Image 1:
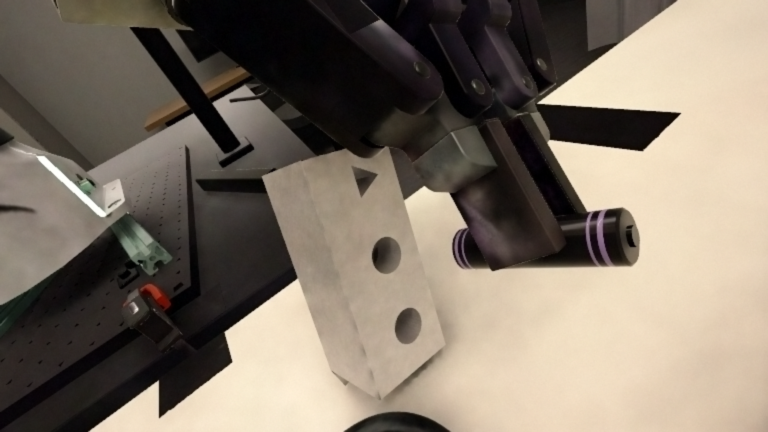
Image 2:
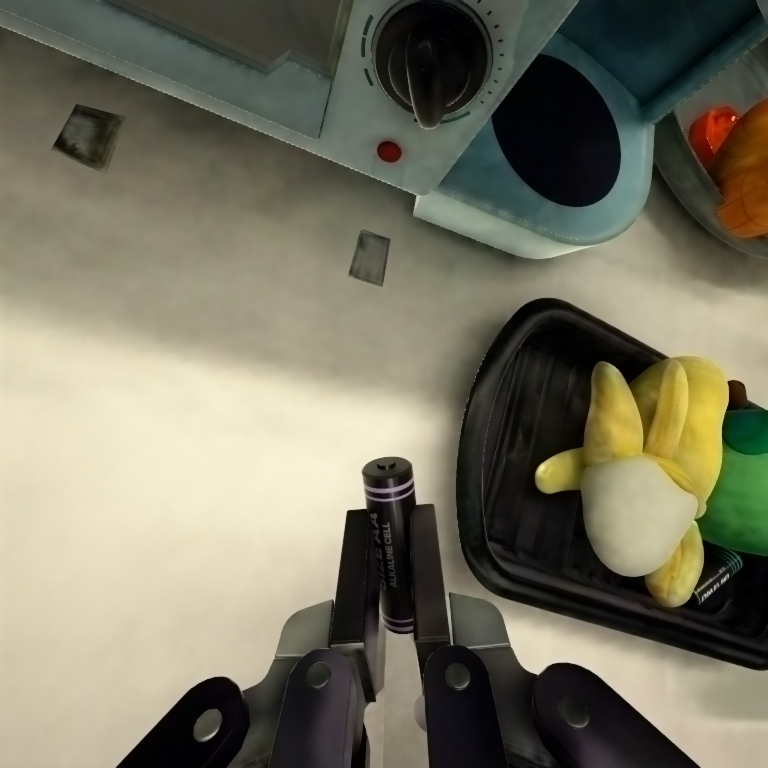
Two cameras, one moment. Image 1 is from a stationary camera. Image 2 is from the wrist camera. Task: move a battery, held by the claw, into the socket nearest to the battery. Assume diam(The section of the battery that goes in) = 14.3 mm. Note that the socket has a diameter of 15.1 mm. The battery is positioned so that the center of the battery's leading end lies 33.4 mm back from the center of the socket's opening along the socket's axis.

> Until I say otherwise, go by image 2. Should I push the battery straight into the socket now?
Not yet. Swing the battery's rear end 3 degrees right and 5 degrees to the far side, pivoting on its leading end. Shift the battery 8.4 mm right and 0.5 mm to the far side. Then push it straight in.
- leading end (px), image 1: (464, 249)
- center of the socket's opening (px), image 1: (387, 255)
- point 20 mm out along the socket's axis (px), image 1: (421, 257)
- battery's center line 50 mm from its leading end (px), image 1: (634, 235)
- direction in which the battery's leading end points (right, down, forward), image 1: [-0.62, 0.13, 0.77]
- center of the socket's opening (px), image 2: (437, 711)
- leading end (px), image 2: (404, 616)
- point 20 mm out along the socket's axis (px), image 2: (434, 654)
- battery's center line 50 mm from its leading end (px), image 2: (385, 463)
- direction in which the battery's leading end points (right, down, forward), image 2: [0.12, 0.97, 0.21]
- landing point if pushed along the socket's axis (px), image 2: (410, 713)
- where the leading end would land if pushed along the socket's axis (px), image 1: (401, 246)

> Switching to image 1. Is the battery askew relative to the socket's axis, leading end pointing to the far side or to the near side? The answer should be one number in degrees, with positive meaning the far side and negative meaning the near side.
-1
